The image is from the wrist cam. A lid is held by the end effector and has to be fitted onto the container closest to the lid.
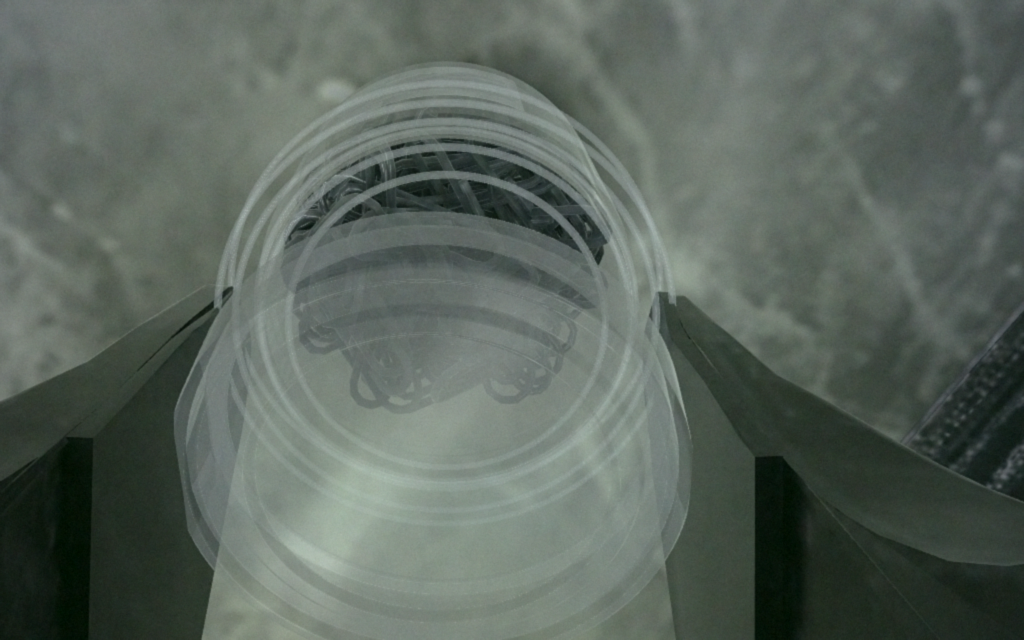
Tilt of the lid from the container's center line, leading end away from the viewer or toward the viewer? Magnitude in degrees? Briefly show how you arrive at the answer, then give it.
If it were straight, the lid would be seen about 28° from end-on
It's seen about 38° from end-on
Its rear end leans 38 - 28 = 10° away from the viewer, so its leading end points toward the viewer
Answer: toward, 10°
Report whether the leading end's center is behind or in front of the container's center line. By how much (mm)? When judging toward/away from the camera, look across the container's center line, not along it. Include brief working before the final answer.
Leading end at [438, 427], container at [448, 331]
Gap along the axis ≈ 11.0 mm
Pushed straight on, it lands at [438, 387]
Its miss has a component of 56.5 px away from the viewer
Scale that way ≈ 7.02 px/mm
Offset = 56.5 / 7.02 = 8.0 mm
Answer: behind, 8.0 mm
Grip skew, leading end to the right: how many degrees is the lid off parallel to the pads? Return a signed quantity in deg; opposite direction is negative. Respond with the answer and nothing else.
0
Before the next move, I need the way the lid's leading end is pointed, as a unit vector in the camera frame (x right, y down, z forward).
[0.00, -0.53, 0.85]
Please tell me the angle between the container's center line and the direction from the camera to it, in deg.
23°
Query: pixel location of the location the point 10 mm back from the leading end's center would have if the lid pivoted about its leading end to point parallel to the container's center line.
[437, 468]
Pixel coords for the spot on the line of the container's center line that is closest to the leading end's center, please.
[448, 367]
